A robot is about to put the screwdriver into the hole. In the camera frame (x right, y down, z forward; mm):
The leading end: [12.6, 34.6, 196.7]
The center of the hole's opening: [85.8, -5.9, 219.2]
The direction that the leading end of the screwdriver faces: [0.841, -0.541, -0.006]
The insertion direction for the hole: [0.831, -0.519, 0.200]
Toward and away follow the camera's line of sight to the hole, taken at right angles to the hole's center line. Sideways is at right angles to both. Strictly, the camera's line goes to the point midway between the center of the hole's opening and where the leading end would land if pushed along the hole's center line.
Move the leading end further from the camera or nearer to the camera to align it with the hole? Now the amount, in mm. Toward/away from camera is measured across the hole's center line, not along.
further, 6.0 mm
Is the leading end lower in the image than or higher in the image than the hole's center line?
higher
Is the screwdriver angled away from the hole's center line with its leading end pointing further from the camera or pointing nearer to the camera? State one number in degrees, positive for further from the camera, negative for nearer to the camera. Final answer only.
-12
